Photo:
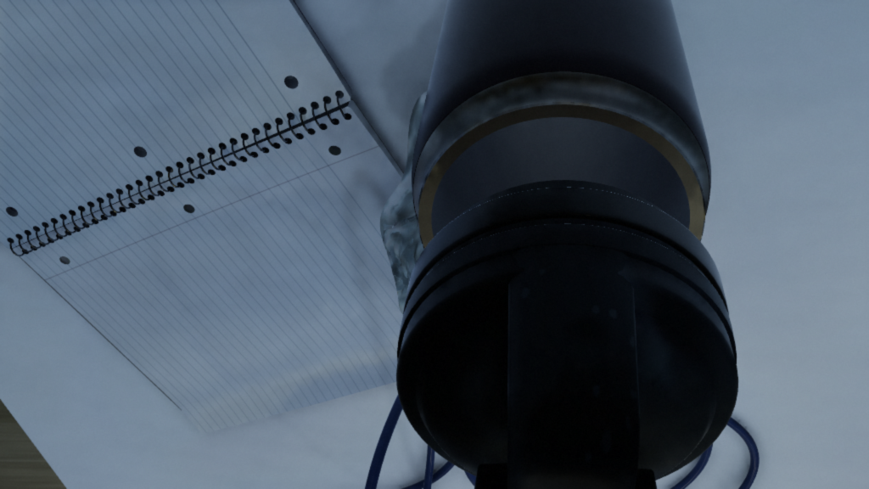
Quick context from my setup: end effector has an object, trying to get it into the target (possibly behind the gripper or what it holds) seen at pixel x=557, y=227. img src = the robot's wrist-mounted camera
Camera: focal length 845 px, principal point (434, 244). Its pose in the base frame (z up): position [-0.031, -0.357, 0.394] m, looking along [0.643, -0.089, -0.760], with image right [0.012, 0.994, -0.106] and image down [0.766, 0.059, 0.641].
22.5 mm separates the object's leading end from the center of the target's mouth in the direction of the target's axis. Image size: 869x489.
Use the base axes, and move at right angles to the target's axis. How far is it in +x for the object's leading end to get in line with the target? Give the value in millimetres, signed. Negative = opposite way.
-2.8

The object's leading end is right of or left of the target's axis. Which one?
Right

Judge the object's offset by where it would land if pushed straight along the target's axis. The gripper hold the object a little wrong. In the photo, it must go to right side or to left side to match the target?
Left side

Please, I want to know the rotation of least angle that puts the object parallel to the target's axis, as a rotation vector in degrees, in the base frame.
[0, 0, 0]

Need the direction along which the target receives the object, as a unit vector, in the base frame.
[0.00, 0.00, -1.00]

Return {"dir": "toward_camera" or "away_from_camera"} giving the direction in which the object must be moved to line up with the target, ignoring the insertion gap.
{"dir": "toward_camera"}

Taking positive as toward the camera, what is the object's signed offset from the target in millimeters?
-2.9 mm

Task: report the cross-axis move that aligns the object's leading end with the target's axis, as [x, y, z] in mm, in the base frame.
[-2.8, -0.9, 0.0]

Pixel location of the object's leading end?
(561, 290)

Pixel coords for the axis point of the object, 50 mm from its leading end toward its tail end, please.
(563, 451)

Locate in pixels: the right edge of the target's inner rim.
(690, 225)

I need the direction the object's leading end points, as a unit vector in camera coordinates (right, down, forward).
[0.11, -0.64, 0.76]

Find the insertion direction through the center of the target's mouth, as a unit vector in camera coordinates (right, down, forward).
[0.11, -0.64, 0.76]

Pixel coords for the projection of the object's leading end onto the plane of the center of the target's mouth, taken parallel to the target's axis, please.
(560, 235)

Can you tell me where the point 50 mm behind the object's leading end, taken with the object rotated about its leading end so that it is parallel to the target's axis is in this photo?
(563, 452)

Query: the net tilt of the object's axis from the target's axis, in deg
0°
